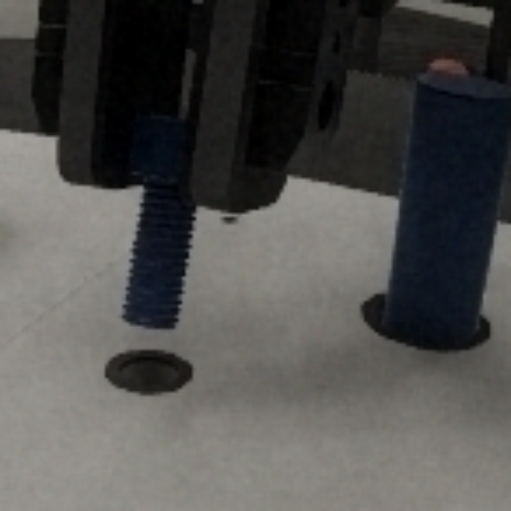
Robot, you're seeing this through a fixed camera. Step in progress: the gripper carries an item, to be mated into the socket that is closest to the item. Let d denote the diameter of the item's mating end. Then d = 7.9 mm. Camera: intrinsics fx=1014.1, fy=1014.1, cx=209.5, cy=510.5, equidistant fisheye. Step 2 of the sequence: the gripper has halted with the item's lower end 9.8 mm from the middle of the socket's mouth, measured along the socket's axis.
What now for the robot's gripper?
Swing the item's upper end 8.5° left and 16.5° towards the camera, pivoting on its leading end. Move the item 3.9 mm away from the camera. Then guide it straight in.

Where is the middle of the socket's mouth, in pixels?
[148, 370]

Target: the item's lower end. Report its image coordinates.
[149, 323]

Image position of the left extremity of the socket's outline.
[118, 370]

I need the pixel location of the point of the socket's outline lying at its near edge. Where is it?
[148, 386]

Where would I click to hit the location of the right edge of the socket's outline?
[179, 371]

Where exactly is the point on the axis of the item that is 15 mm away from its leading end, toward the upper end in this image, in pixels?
[167, 214]

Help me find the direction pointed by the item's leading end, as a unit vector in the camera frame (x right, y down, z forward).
[-0.17, 0.92, 0.35]
